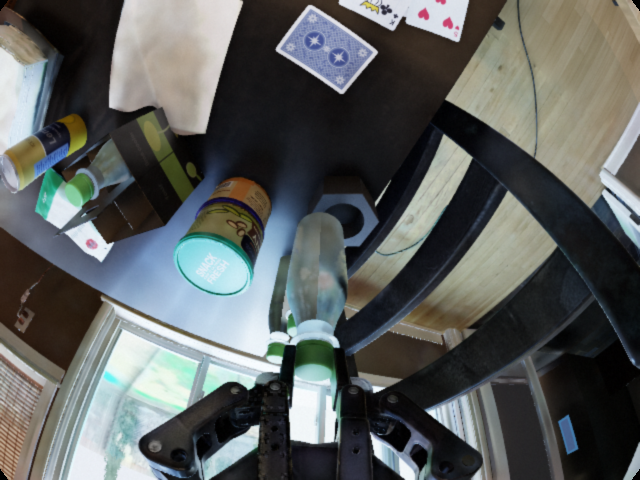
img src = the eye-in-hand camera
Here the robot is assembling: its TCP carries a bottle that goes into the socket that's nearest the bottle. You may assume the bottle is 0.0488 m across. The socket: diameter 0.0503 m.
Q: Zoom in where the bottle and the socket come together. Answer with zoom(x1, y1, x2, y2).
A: zoom(170, 130, 430, 390)
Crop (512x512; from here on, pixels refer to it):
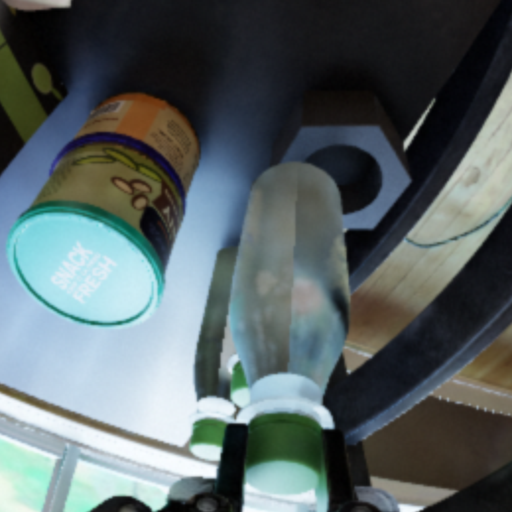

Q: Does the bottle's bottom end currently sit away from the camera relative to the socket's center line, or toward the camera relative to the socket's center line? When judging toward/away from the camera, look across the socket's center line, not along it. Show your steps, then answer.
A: Leading end at [295, 202], socket at [340, 181]
Gap along the axis ≈ 31.7 mm
Pushed straight in, it lands at [297, 170]
Its miss has a component of 10.8 px toward the camera
Scale that way ≈ 1.41 px/mm
Offset = 10.8 / 1.41 = 7.7 mm
Answer: Toward

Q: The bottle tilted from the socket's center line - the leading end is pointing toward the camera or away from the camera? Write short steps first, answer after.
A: If it were straight, the bottle would be seen about 37° from end-on
It's seen about 31° from end-on
Its back end leans 37 - 31 = 6° toward the camera, so its leading end points away from the camera
Answer: Away

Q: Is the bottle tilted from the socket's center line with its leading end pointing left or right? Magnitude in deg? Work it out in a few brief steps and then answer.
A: Leading end at [295, 202]
50 mm back along its center line: [292, 259]
If it were straight, that would be at [290, 268]
The difference has a component of 1.8 px right
At about 2.17 px/mm, that's 1.8 / 2.17 = 0.8 mm
Its back end leans asin(0.8 / 50) = 1° that way, so its leading end points left
Answer: Left, 1°
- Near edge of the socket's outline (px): [341, 144]
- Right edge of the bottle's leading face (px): [340, 202]
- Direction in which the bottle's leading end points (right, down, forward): [0.02, -0.53, 0.85]
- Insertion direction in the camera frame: [0.04, -0.62, 0.78]
